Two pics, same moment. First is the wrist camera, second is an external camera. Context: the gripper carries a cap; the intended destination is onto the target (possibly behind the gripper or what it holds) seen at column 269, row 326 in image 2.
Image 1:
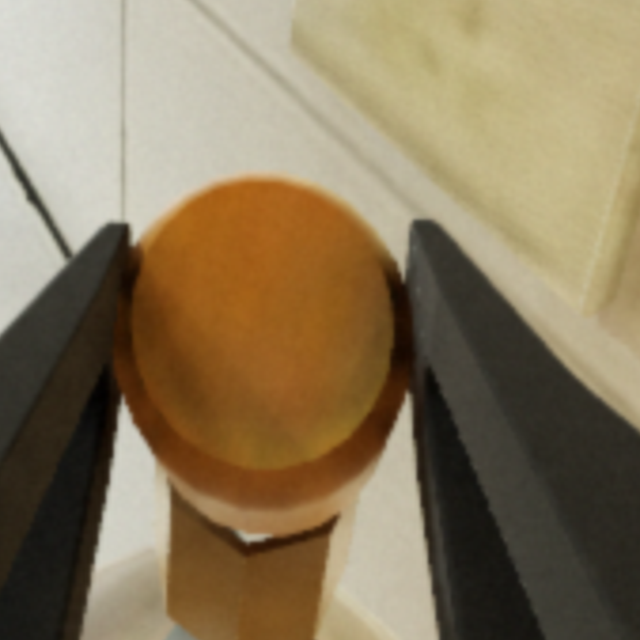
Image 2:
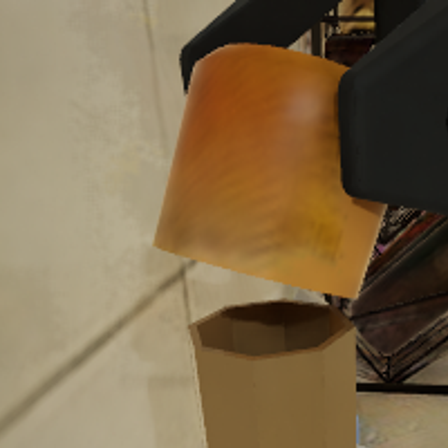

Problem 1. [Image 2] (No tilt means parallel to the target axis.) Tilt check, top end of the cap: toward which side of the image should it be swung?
Left

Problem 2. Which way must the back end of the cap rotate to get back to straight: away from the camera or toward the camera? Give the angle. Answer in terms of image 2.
Toward the camera, 13.4°

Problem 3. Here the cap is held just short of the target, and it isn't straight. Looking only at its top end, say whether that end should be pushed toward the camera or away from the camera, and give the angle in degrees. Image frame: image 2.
Toward the camera, 13.4°

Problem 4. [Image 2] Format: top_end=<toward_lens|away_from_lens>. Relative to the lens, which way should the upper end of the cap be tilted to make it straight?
top_end=toward_lens

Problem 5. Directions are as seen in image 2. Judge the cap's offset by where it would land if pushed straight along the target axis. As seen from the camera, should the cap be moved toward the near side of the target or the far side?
far

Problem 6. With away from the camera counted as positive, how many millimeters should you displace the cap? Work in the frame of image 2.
0.9 mm

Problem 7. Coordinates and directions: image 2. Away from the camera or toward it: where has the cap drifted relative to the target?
Toward it

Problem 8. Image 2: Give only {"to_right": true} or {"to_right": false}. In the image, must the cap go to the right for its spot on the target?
{"to_right": true}

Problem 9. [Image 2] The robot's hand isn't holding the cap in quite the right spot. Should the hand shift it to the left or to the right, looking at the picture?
It should shift it to the right.
